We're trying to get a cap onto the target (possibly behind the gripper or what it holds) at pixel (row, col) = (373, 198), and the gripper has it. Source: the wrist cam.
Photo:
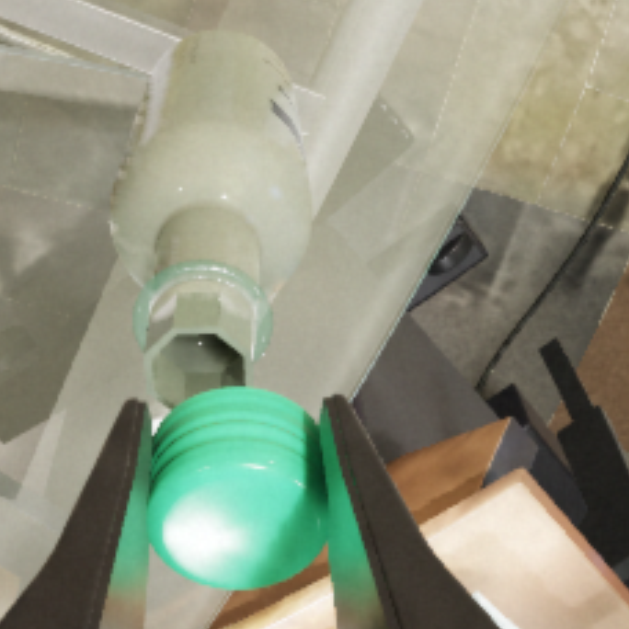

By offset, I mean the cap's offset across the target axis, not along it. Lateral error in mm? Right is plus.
6.8 mm

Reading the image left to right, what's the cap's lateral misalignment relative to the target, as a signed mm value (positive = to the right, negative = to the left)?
+6.8 mm

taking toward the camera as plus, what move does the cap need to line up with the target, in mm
-5.2 mm

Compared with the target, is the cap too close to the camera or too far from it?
Too close

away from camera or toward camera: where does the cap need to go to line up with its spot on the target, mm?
away from camera, 5.2 mm
